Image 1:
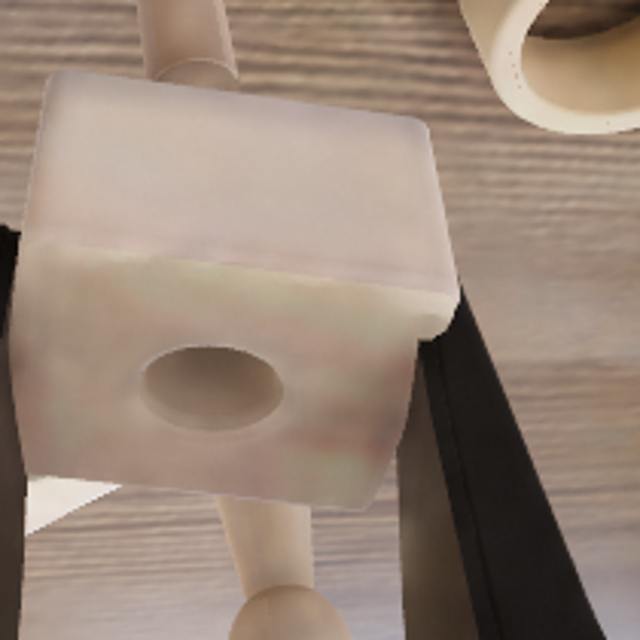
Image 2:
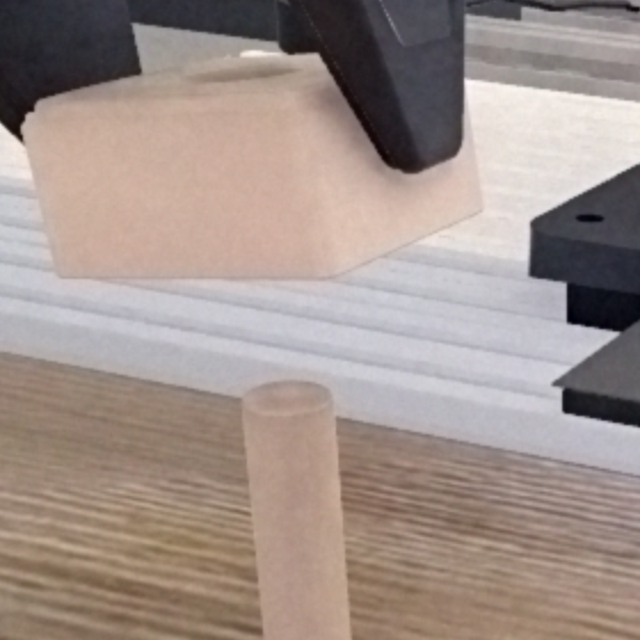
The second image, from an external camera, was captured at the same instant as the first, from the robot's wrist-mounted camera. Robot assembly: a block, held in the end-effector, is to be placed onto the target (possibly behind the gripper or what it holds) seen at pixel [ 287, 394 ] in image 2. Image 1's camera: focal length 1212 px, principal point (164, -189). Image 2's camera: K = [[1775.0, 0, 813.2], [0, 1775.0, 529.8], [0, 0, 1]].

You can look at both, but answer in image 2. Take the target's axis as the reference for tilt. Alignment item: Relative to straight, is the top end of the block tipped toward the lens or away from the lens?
The top end is tipped 6° away from the lens.
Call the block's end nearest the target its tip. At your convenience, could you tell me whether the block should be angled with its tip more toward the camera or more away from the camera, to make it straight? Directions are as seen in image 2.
Away
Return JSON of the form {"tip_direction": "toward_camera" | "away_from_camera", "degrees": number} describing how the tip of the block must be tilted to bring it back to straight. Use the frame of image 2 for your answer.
{"tip_direction": "away_from_camera", "degrees": 6}
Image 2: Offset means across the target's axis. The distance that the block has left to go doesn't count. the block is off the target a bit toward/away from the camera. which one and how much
away, 2.0 mm
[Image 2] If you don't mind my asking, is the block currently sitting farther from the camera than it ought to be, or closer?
farther
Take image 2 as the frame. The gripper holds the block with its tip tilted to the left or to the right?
The tip is tilted to the right.
